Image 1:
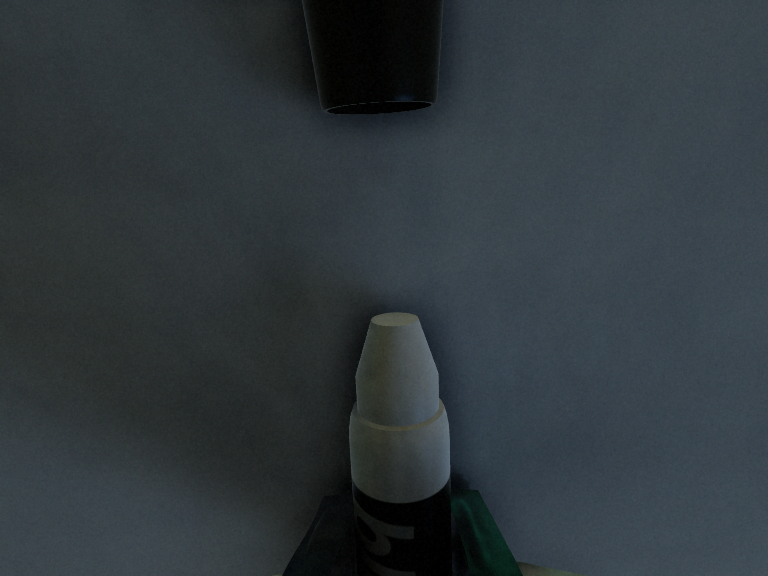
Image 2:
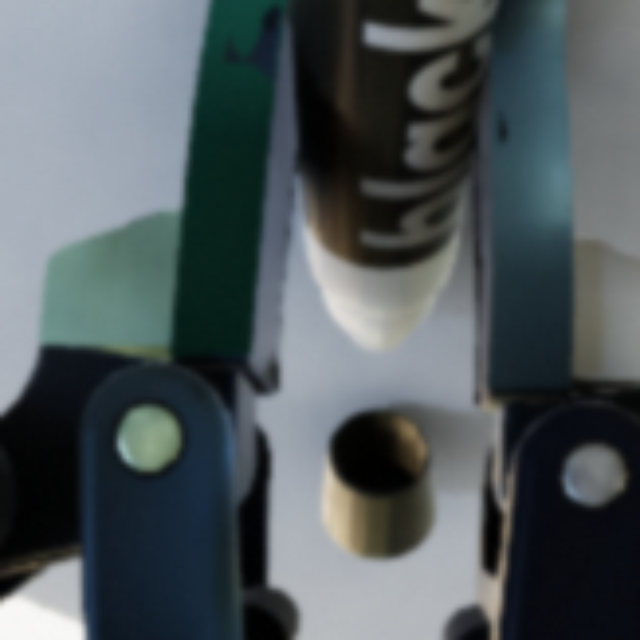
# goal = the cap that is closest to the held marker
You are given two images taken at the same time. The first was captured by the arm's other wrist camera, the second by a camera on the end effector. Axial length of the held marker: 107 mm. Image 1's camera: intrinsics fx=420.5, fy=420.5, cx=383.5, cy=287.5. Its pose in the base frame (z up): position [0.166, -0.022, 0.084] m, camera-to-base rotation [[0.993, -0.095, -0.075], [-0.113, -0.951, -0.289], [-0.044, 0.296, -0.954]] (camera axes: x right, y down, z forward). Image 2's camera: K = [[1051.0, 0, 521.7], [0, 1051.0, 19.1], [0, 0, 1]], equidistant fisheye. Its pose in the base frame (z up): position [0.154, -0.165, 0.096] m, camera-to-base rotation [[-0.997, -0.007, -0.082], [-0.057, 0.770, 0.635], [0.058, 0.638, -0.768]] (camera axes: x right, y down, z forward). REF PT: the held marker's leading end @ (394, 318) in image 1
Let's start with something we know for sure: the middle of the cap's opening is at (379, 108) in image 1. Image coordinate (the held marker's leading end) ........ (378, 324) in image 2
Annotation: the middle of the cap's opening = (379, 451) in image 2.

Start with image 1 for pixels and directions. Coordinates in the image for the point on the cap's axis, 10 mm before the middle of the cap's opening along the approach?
(383, 181)
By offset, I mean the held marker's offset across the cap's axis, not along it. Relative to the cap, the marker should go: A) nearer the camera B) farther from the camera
A
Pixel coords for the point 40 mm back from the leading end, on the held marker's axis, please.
(402, 521)
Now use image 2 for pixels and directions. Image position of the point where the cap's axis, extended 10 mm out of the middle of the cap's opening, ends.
(379, 421)
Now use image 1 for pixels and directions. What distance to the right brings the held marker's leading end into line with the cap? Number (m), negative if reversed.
-0.0005
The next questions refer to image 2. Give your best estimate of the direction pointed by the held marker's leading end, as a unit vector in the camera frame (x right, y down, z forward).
[-0.13, 0.71, 0.69]
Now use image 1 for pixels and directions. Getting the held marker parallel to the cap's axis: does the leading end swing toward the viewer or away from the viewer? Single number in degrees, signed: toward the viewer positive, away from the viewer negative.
5
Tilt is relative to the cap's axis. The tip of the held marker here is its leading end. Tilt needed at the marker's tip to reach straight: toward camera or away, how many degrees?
Toward, 5°
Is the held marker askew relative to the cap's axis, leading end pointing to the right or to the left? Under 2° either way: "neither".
neither
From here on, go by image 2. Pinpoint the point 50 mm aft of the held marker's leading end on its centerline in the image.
(388, 69)
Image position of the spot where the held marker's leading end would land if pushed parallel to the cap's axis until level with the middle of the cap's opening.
(377, 439)
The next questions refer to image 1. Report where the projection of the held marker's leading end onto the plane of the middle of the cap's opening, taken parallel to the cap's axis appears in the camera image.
(382, 109)
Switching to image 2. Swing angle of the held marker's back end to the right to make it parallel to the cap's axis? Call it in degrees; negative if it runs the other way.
-1
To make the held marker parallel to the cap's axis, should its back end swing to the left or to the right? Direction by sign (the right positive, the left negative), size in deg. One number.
-1
